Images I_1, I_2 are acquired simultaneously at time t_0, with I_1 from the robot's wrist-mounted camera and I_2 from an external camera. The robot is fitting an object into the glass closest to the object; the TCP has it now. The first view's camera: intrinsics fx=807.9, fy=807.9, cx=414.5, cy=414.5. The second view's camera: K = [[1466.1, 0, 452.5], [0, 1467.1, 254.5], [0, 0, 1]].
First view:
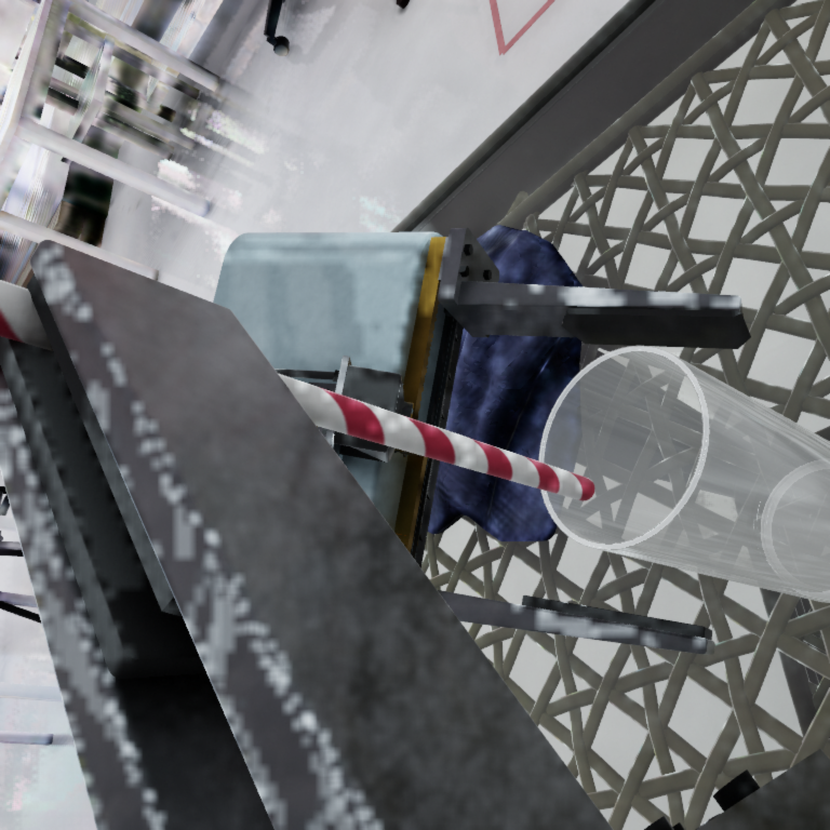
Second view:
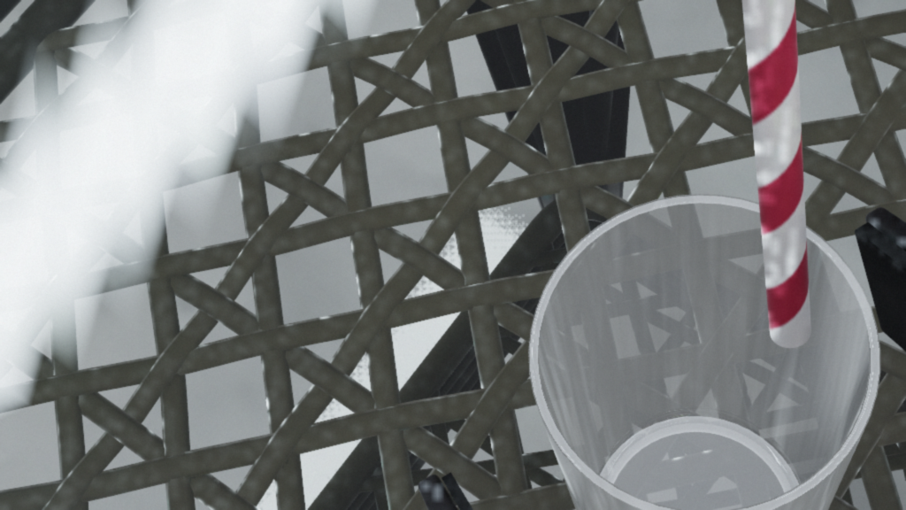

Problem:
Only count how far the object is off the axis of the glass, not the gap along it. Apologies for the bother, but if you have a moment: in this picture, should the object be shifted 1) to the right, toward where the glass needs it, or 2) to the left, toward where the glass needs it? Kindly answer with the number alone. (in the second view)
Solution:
2

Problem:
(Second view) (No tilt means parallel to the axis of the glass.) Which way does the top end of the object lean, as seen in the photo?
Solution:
Left

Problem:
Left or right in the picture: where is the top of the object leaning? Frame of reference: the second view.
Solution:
Left

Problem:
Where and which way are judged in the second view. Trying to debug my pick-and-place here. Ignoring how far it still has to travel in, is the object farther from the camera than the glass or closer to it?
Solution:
Farther

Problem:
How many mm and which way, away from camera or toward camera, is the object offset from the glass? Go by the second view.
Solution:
3.6 mm away from the camera.

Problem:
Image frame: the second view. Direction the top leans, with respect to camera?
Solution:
Away from the camera.

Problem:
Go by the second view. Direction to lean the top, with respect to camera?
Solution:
Toward the camera.
